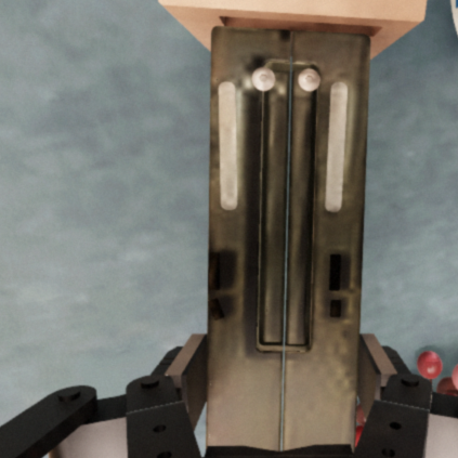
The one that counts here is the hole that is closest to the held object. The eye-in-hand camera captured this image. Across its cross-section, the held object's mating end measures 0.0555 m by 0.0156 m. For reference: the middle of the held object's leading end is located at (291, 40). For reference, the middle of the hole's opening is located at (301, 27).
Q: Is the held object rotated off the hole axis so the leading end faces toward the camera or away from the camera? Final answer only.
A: Away
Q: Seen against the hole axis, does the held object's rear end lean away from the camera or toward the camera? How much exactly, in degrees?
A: 16 degrees toward
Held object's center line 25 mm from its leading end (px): (290, 110)
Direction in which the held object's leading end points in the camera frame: [0.03, -1.00, -0.06]
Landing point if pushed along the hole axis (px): (292, 26)
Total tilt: 16 degrees
